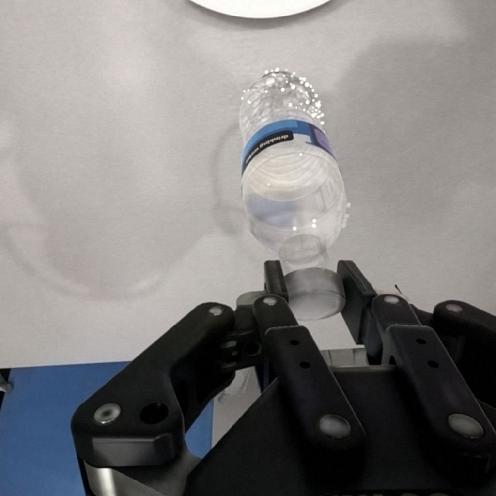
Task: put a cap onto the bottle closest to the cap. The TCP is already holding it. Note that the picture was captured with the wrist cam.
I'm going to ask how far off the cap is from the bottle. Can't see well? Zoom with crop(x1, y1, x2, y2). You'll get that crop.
crop(260, 210, 380, 330)
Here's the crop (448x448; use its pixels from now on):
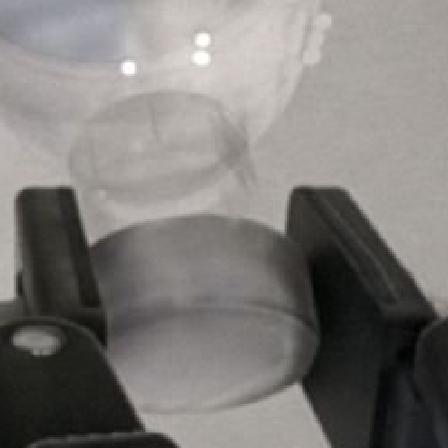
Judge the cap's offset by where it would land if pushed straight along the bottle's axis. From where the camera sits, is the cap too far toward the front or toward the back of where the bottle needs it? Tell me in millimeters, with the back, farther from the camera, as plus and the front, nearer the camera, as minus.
-4.5 mm
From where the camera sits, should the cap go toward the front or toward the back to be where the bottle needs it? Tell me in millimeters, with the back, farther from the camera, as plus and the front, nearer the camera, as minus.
+4.5 mm
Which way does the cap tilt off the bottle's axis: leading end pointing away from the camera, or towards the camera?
Towards
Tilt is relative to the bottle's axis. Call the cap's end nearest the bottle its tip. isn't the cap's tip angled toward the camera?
yes
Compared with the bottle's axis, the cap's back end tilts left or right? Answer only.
Left
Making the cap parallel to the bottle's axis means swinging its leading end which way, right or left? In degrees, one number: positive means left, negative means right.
2.4
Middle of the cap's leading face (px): [182, 275]
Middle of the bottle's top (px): [166, 205]
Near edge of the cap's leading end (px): [170, 212]
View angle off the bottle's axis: 47.0°
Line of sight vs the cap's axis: 60.7°
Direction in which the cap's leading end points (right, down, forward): [-0.02, -0.81, 0.58]
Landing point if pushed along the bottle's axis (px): [165, 181]
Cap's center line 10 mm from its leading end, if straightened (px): [194, 341]
